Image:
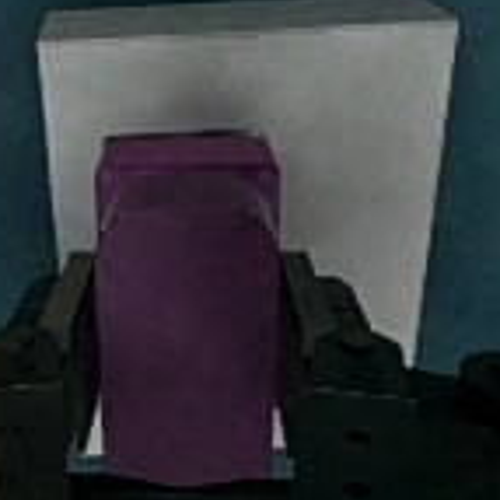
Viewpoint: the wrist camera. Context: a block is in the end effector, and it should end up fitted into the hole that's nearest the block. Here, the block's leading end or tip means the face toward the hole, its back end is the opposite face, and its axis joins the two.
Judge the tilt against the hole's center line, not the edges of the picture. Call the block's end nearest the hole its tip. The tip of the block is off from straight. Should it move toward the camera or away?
toward
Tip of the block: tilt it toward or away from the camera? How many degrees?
Toward, 7.9°
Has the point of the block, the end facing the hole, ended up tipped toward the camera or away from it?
Away from it
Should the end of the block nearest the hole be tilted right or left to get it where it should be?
left
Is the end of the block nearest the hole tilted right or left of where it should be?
right
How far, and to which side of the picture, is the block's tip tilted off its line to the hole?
3.6° to the right
